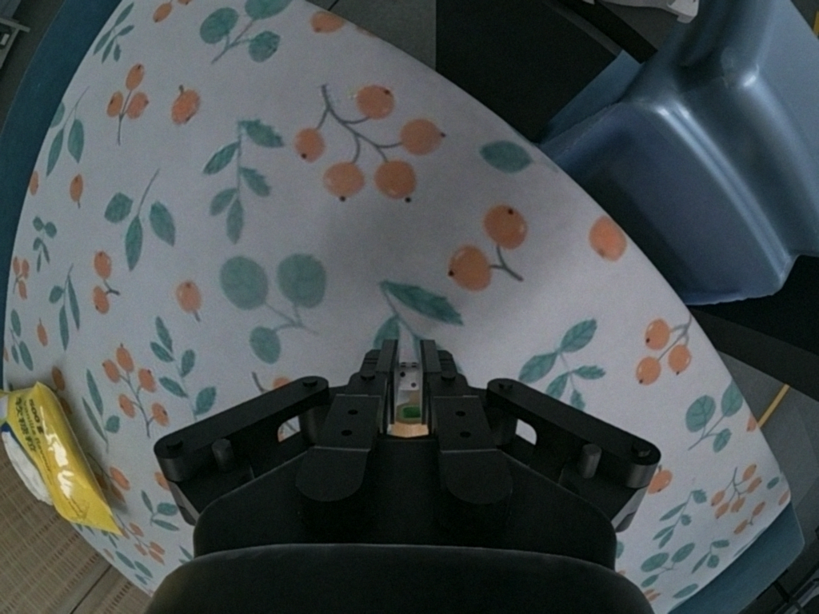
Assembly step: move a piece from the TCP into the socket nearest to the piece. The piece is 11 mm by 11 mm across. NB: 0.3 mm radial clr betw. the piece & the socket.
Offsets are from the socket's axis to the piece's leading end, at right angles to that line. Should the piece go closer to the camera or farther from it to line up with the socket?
Farther
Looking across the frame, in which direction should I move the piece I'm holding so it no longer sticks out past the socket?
To the right.
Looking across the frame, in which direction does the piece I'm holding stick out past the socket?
To the left.
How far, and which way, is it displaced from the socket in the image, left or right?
2 mm left
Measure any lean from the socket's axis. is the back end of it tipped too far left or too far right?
right
